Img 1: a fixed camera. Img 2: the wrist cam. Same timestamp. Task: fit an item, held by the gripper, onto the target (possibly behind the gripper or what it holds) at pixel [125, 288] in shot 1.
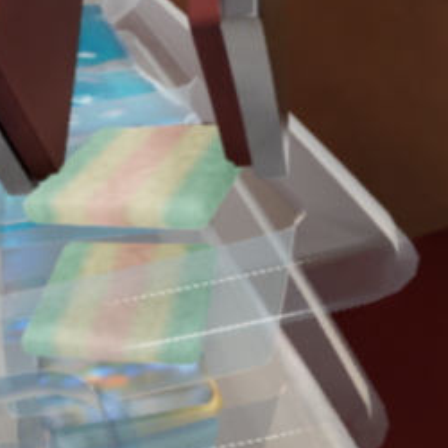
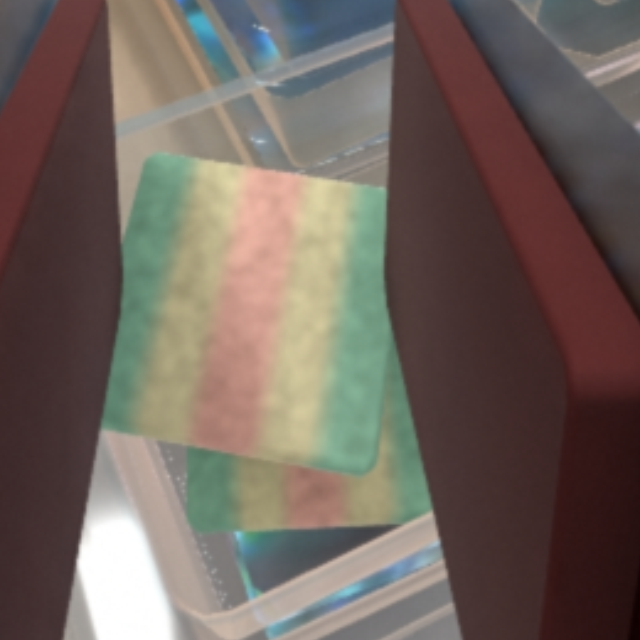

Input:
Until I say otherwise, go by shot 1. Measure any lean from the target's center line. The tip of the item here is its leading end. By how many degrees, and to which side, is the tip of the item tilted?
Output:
3° to the right

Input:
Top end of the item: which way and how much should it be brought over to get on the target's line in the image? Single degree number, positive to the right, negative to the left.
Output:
3°

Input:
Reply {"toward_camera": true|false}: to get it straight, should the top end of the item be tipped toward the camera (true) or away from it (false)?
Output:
{"toward_camera": true}

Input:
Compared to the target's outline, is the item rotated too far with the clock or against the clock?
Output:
with

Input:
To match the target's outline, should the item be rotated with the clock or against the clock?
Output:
against

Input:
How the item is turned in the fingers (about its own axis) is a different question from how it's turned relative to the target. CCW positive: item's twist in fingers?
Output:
-11°

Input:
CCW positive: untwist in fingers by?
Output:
+11°

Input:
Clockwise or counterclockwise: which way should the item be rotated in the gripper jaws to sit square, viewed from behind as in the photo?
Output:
Counterclockwise

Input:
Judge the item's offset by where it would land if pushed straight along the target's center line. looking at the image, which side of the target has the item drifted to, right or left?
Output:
right

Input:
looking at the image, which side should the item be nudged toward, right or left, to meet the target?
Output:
left

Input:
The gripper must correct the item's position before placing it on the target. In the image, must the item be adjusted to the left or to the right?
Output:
To the left

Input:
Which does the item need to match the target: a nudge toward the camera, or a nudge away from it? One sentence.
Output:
It needs a nudge away from the camera.

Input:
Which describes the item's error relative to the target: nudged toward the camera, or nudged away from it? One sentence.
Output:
It's nudged toward the camera.
